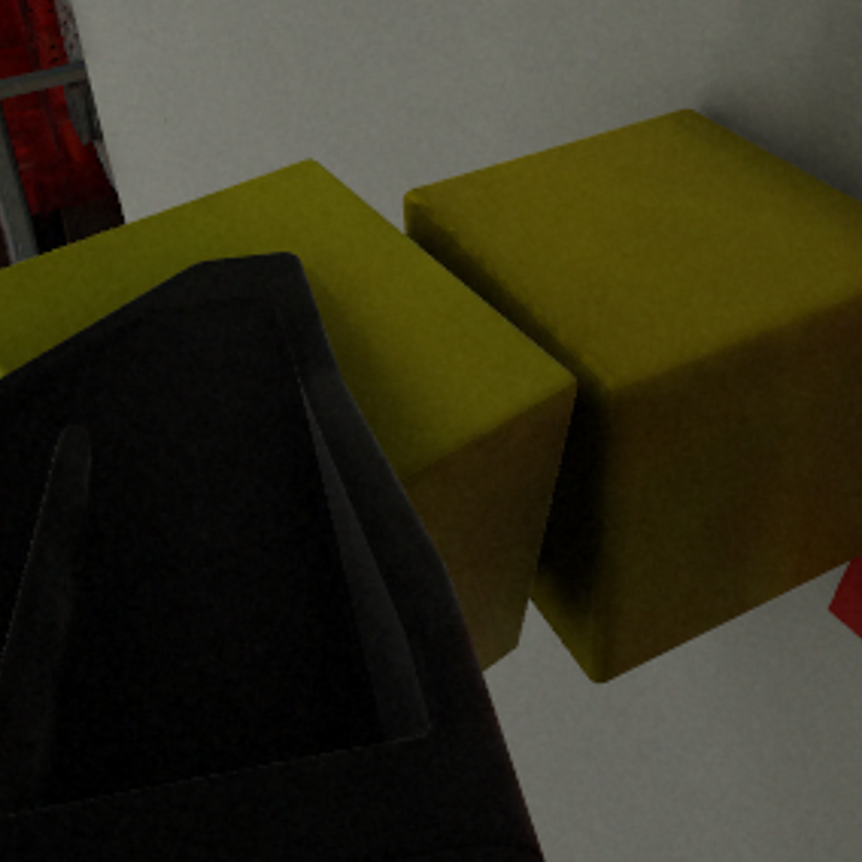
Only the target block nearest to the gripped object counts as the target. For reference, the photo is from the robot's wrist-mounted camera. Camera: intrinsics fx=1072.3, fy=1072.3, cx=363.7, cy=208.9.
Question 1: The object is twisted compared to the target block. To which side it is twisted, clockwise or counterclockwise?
Clockwise
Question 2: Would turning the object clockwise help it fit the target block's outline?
No.
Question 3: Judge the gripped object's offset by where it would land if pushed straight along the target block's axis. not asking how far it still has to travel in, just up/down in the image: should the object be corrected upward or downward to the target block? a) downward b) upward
a
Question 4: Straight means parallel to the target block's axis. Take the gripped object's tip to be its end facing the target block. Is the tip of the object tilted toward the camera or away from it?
away
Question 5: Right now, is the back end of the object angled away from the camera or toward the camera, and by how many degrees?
Toward the camera, 10 degrees
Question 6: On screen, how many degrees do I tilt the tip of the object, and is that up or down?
7°, down
